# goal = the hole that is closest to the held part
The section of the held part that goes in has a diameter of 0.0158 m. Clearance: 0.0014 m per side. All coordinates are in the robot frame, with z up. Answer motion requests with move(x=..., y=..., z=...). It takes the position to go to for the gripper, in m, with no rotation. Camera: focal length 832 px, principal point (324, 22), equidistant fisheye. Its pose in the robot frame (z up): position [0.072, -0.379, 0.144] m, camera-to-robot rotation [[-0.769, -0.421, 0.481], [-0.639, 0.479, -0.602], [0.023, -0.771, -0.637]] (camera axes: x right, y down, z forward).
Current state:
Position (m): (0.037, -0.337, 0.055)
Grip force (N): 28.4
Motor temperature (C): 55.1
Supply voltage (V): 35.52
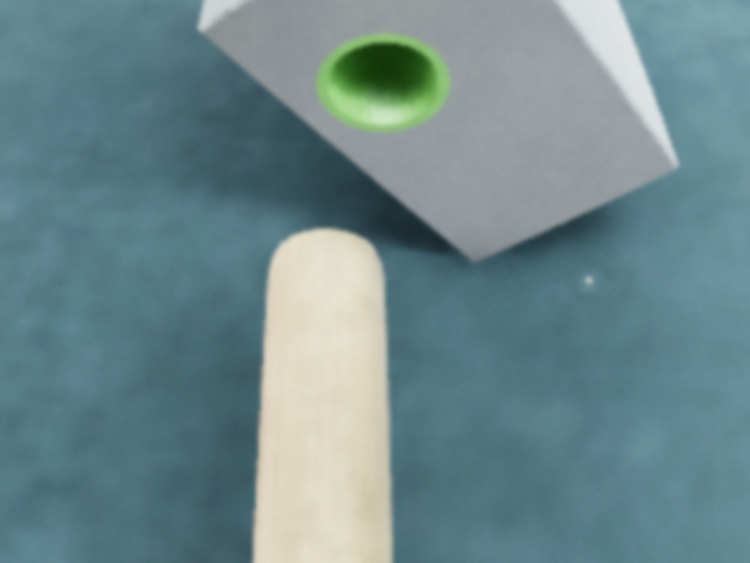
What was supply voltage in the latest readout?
35.52 V
